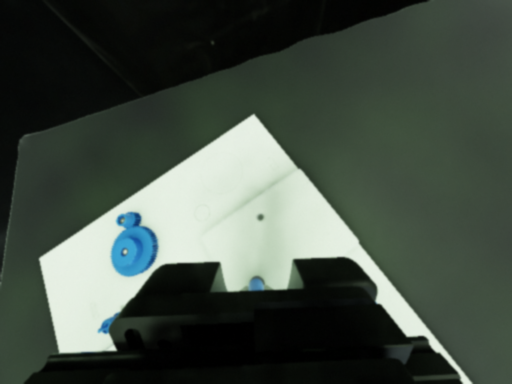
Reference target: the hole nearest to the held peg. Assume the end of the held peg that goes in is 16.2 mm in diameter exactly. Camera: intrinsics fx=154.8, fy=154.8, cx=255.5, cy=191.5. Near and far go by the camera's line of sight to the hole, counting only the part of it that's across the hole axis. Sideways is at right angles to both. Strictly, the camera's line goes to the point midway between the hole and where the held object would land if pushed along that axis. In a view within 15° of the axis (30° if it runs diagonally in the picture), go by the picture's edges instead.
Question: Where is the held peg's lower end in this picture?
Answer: (256, 286)
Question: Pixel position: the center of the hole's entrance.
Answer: (257, 284)
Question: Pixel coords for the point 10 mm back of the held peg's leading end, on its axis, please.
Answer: (256, 289)
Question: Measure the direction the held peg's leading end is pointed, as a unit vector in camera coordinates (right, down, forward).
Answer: [-0.01, 0.22, 0.98]
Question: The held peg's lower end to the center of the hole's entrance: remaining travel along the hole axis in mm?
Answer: Hard to tell at this size: roughly 0 to 18 mm. A closer look would help.
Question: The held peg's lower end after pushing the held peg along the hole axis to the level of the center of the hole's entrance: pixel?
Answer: (256, 284)
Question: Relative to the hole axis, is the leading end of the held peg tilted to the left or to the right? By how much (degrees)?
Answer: Left, 7°
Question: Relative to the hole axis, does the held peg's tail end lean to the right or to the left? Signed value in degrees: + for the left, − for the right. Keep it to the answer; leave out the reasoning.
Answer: -7
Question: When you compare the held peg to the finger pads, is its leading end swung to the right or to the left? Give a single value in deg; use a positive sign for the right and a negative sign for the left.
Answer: 0
